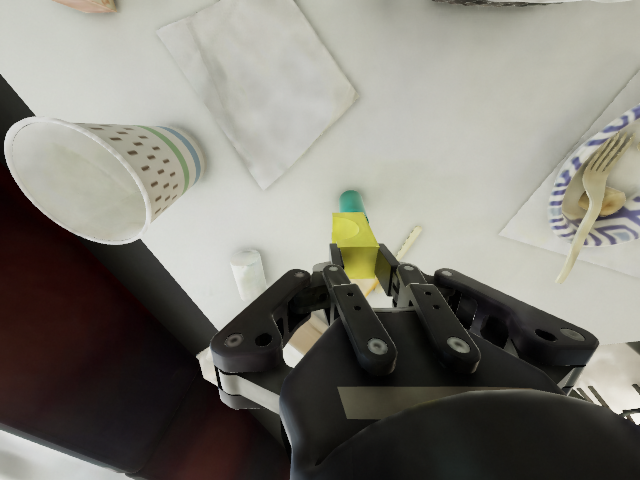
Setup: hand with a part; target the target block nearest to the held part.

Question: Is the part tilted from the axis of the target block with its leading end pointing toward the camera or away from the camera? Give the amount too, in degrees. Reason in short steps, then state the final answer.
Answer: If it were straight, the part would be seen about 29° from end-on
It's seen about 28° from end-on
Its tail end leans 29 - 28 = 1° toward the camera, so its leading end points away from the camera
Final answer: away, 1°

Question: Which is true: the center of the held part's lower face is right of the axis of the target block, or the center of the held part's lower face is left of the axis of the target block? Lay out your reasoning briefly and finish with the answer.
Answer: Leading end at [346, 226], target block at [354, 224]
Gap along the axis ≈ 2.3 mm
Pushed straight on, it lands at [346, 225]
Its miss has a component of 7.5 px left
Scale that way ≈ 1.04 px/mm
Offset = 7.5 / 1.04 = 7.2 mm
Final answer: left

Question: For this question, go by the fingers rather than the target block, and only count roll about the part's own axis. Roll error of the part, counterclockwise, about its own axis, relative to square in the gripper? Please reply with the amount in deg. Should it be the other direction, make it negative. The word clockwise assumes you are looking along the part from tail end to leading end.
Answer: 1

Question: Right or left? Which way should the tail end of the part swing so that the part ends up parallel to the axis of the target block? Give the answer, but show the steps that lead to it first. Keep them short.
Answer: Leading end at [346, 226]
50 mm back along its center line: [354, 255]
If it were straight, that would be at [350, 257]
The difference has a component of 4.6 px right
At about 1.31 px/mm, that's 4.6 / 1.31 = 3.5 mm
Its tail end leans asin(3.5 / 50) = 4° that way, so its leading end points left
Final answer: left

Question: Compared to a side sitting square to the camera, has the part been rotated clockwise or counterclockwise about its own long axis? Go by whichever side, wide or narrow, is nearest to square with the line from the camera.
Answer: clockwise

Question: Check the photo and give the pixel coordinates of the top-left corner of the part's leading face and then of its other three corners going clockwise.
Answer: [332, 212], [363, 212], [360, 239], [331, 239]

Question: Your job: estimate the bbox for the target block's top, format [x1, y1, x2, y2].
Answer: [339, 211, 369, 237]

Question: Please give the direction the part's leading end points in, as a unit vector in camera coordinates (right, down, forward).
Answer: [-0.02, -0.51, 0.86]

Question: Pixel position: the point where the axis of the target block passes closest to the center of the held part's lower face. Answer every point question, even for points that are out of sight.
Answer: [354, 226]
